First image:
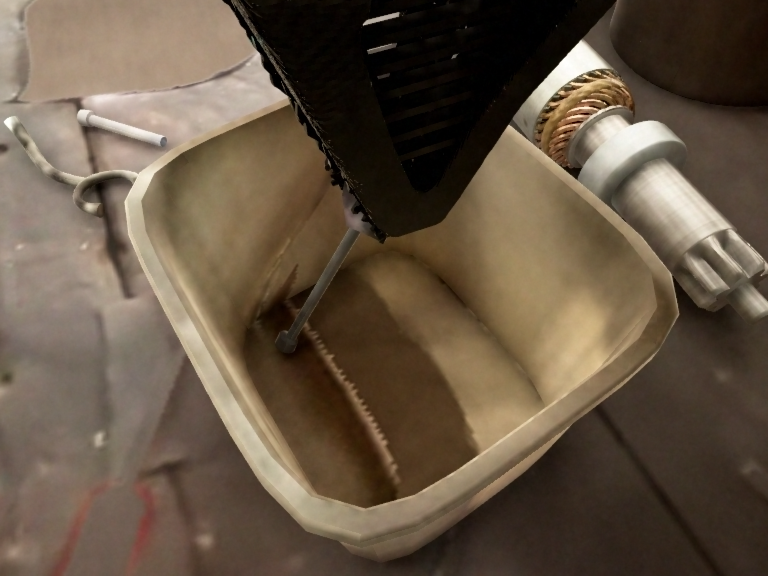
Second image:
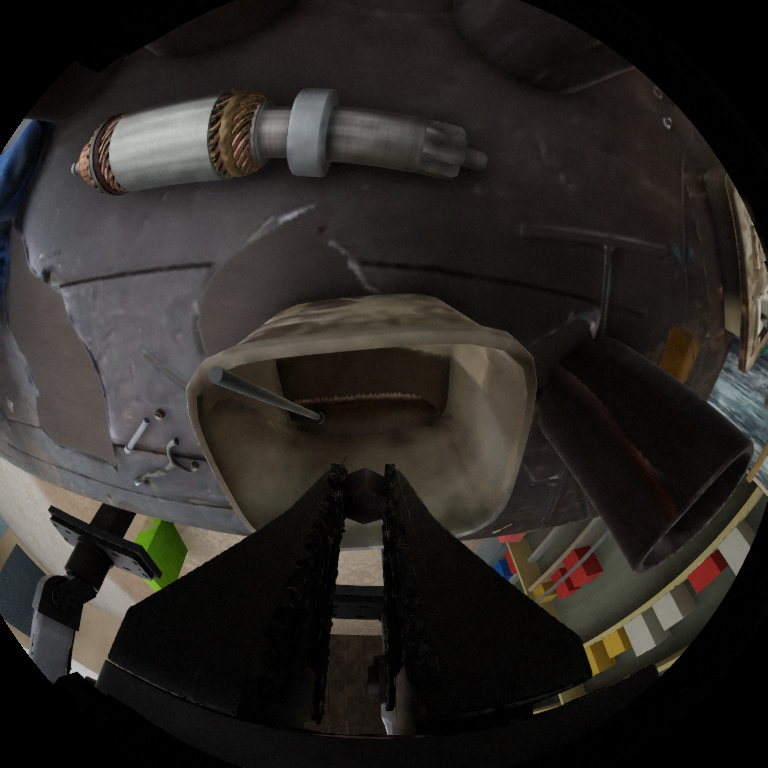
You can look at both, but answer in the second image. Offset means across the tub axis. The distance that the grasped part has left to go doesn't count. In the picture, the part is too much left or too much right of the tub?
Too much left
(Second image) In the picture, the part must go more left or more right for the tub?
More right
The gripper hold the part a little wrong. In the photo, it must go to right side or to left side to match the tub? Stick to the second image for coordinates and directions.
Right side
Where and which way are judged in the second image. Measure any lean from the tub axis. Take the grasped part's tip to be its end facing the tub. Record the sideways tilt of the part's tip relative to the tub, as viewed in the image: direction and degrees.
Right, 4°
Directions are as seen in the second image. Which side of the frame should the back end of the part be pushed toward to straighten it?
Right
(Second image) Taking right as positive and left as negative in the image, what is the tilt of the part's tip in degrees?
4°
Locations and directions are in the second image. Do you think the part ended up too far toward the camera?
Yes
